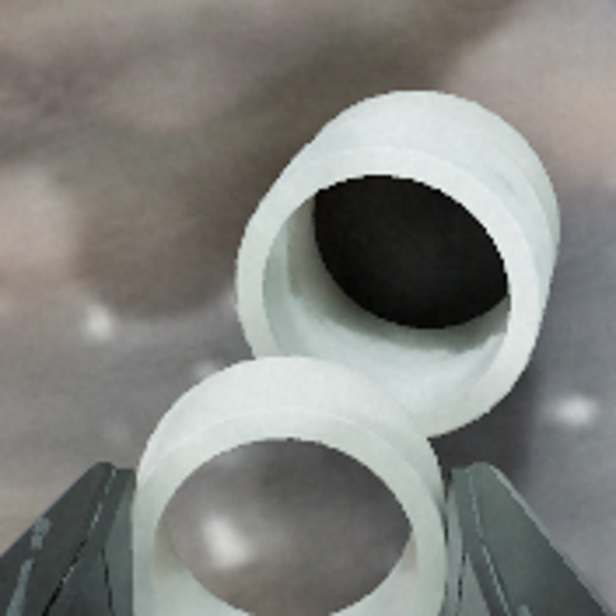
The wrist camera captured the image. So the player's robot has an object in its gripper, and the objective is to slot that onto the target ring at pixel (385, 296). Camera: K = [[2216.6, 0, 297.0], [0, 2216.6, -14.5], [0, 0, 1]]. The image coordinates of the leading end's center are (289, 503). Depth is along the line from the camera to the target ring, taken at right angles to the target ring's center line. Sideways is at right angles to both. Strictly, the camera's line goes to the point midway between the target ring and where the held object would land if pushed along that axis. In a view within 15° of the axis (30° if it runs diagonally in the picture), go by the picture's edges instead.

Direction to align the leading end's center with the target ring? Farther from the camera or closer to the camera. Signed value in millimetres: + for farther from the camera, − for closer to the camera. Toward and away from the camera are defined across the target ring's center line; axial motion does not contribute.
-15
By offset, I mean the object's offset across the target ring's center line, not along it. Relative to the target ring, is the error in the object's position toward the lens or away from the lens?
Away from the lens
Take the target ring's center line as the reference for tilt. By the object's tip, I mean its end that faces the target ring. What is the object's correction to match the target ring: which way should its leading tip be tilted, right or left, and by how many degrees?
Right, 8 degrees
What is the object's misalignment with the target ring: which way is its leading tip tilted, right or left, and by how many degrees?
Left, 8 degrees
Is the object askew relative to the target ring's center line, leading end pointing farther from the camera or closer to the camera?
farther
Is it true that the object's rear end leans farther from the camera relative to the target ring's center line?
no
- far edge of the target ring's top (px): (323, 426)
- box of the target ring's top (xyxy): [234, 145, 541, 442]
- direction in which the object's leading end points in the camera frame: [0.03, -0.16, 0.99]
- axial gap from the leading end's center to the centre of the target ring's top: 3 mm
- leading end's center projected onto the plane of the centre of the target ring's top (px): (298, 484)
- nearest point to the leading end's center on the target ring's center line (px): (377, 311)
